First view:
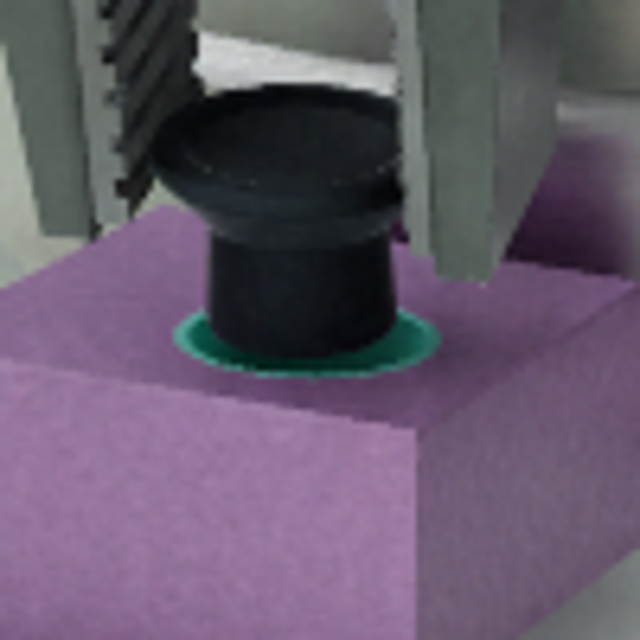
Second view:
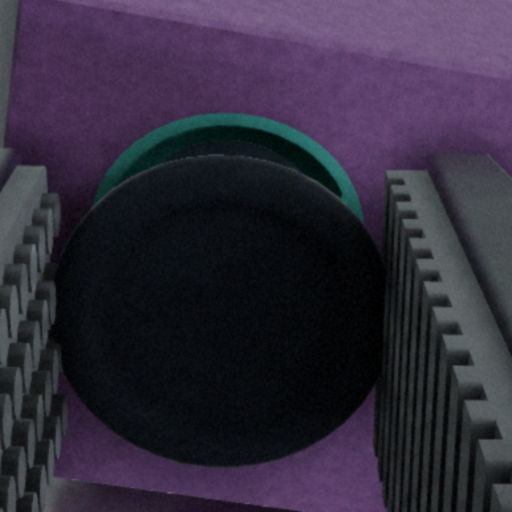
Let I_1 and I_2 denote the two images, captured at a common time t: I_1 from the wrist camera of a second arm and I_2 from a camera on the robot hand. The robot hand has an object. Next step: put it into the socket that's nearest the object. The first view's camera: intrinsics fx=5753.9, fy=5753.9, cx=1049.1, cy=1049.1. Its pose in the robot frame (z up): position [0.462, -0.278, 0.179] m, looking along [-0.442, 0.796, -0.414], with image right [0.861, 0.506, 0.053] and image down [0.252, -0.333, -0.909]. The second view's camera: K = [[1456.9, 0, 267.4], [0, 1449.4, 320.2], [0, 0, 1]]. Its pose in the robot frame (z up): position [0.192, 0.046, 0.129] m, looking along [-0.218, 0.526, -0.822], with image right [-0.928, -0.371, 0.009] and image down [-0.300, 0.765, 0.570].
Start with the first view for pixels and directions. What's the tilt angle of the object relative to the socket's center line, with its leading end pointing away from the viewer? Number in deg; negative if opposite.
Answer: 8

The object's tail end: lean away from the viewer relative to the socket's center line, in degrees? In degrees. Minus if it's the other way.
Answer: -8

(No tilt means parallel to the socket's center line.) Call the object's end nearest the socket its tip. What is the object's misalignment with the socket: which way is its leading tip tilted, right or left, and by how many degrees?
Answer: Right, 2 degrees

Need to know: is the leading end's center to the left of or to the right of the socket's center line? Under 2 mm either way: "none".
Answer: none

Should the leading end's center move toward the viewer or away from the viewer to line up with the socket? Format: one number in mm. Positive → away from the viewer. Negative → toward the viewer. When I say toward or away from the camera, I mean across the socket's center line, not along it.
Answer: 1.6

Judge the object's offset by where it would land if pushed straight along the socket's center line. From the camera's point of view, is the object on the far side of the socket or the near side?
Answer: The near side
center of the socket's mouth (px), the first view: [307, 337]
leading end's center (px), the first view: [302, 320]
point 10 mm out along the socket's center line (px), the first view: [307, 225]
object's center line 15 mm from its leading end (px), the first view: [296, 158]
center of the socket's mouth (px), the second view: [227, 235]
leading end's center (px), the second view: [226, 231]
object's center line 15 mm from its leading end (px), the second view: [222, 313]
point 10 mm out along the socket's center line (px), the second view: [225, 302]
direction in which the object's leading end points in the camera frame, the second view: [0.00, -0.45, 0.89]
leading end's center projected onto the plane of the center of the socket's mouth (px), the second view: [227, 219]
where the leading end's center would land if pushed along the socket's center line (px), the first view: [302, 342]

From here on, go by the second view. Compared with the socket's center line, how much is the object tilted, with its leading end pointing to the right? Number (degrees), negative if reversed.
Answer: 1
